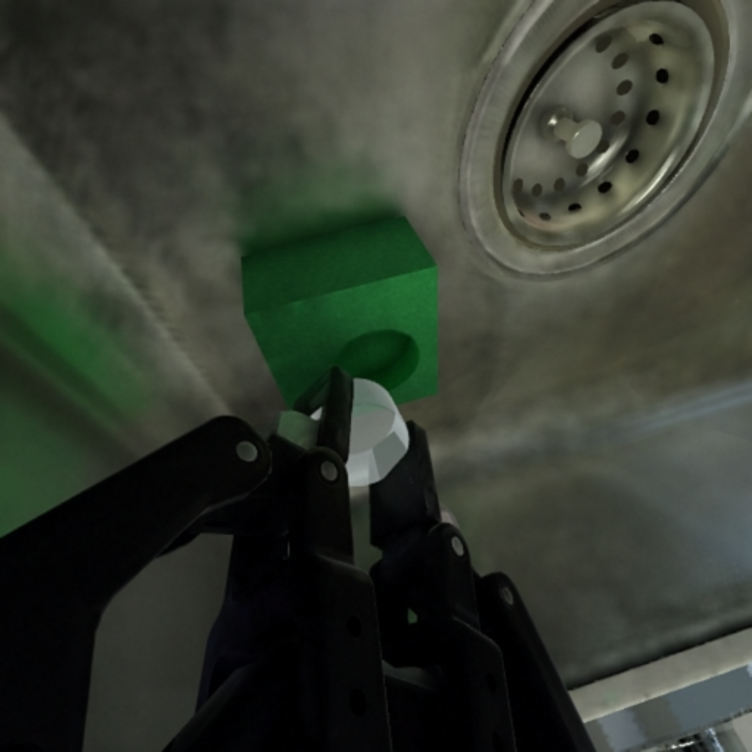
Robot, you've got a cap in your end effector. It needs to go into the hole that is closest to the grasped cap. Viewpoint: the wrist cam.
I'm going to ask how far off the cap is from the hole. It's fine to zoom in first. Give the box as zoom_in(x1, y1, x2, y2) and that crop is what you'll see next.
zoom_in(210, 260, 480, 530)
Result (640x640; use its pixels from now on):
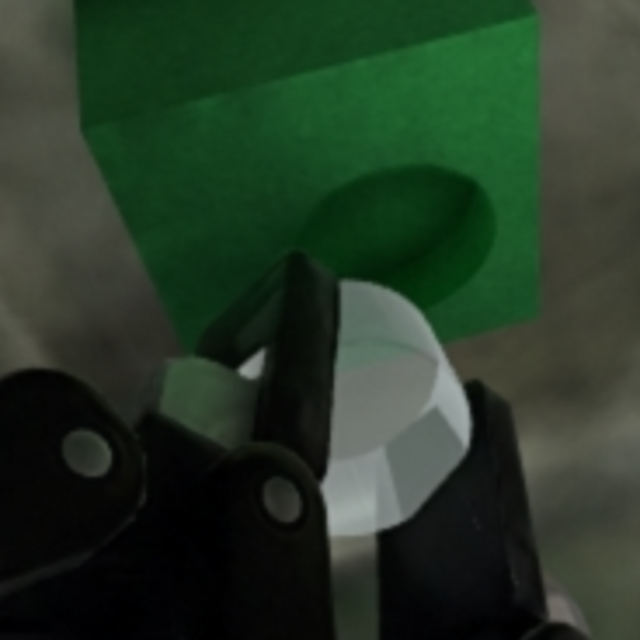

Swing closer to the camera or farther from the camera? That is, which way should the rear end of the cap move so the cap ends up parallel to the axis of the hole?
Farther

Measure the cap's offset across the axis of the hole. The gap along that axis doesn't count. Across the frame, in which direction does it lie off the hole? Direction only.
left
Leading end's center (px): [337, 374]
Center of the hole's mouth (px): [393, 249]
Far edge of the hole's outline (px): [410, 315]
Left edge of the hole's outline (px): [288, 281]
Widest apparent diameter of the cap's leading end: 208 px
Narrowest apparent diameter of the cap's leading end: 177 px
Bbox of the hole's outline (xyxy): [284, 164, 496, 322]
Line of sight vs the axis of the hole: 47 degrees

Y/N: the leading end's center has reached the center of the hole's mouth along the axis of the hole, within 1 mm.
No
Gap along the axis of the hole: 19 mm
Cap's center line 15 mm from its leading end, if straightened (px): [361, 463]
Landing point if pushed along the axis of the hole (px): [312, 281]
